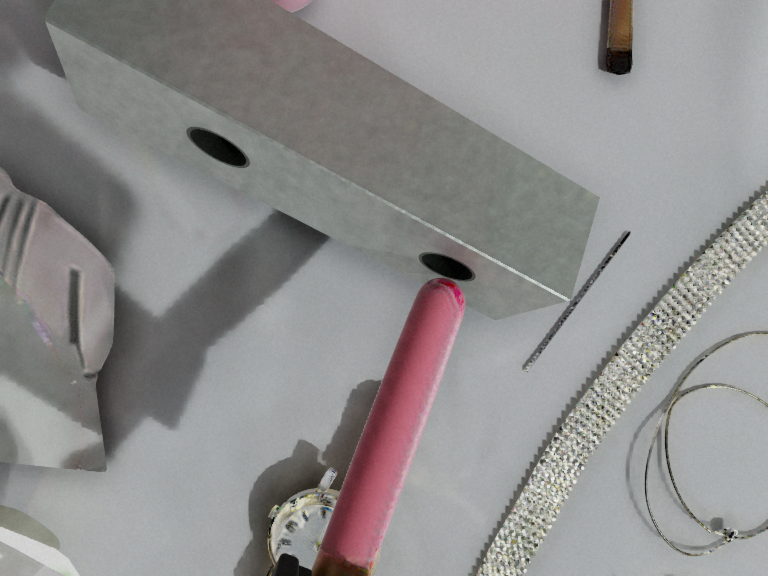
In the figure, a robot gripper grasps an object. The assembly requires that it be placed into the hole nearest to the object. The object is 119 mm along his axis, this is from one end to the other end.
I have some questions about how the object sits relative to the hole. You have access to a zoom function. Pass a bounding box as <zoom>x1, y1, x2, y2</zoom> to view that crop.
<zoom>340, 230, 610, 500</zoom>
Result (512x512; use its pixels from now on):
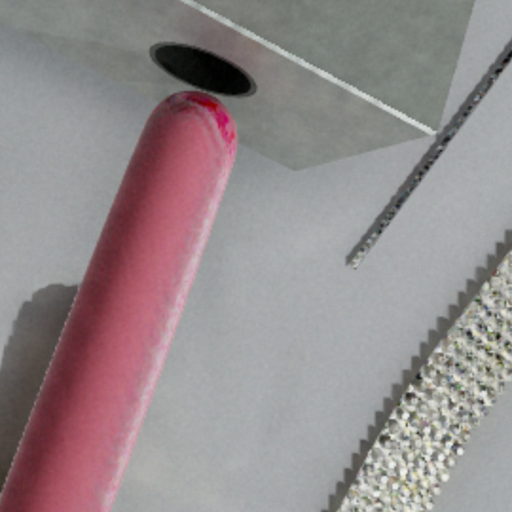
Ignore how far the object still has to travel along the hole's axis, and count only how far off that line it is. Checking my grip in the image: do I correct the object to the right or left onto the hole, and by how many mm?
Left, 2 mm
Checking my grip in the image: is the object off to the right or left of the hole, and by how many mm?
Right, 2 mm
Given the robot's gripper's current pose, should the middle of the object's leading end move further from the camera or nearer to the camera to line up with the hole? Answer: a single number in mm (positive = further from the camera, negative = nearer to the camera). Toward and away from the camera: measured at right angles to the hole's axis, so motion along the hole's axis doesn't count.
-2
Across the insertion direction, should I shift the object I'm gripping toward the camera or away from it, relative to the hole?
I should shift it toward the camera.
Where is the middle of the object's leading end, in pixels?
x=206, y=96
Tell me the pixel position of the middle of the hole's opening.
x=202, y=70
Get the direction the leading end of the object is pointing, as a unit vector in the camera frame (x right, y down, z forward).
[0.36, -0.87, 0.34]
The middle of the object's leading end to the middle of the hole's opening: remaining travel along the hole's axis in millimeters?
3 mm
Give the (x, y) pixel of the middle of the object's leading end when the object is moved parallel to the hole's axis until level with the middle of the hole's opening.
x=212, y=79
